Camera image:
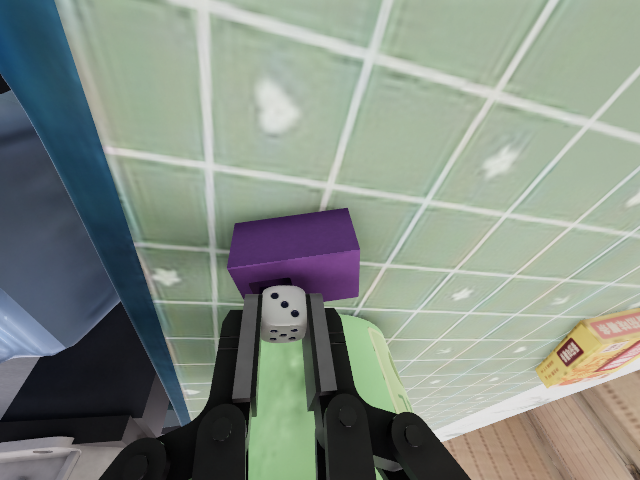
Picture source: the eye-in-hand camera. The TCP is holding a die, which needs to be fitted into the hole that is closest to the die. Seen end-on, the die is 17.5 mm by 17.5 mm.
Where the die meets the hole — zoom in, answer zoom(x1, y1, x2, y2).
zoom(220, 230, 350, 360)
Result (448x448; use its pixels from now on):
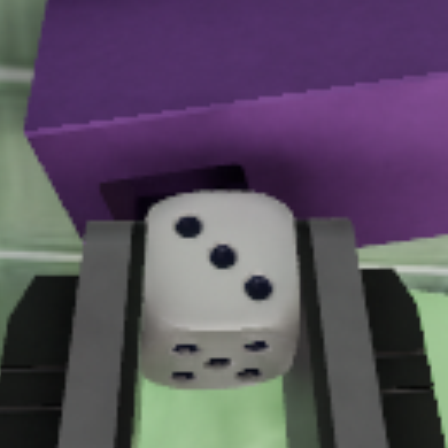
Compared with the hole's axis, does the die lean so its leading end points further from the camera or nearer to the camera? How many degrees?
nearer, 4°
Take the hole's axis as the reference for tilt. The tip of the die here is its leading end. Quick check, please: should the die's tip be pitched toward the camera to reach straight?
No
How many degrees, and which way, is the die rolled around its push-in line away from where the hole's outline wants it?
14° clockwise.
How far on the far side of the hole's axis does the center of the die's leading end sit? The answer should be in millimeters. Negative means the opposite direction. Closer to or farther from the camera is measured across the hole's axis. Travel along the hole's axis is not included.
-4.4
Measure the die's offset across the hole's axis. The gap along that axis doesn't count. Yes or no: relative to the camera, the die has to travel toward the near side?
No
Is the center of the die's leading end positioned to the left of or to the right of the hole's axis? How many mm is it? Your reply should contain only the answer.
right, 4.1 mm
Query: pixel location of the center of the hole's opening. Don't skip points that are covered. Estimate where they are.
(184, 213)
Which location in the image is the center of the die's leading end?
(217, 225)
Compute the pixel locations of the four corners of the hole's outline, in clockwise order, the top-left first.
(95, 183), (242, 162), (263, 241), (132, 260)
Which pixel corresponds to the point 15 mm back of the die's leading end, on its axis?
(218, 342)
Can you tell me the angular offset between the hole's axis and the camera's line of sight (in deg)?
55°
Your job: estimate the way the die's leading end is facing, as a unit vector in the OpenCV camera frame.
[-0.10, -0.75, 0.65]
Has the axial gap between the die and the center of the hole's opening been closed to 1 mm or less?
no
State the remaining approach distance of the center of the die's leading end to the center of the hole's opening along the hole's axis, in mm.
4.8 mm
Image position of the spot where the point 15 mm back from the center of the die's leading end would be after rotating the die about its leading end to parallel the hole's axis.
(218, 337)
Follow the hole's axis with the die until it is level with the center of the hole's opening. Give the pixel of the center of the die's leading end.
(216, 193)
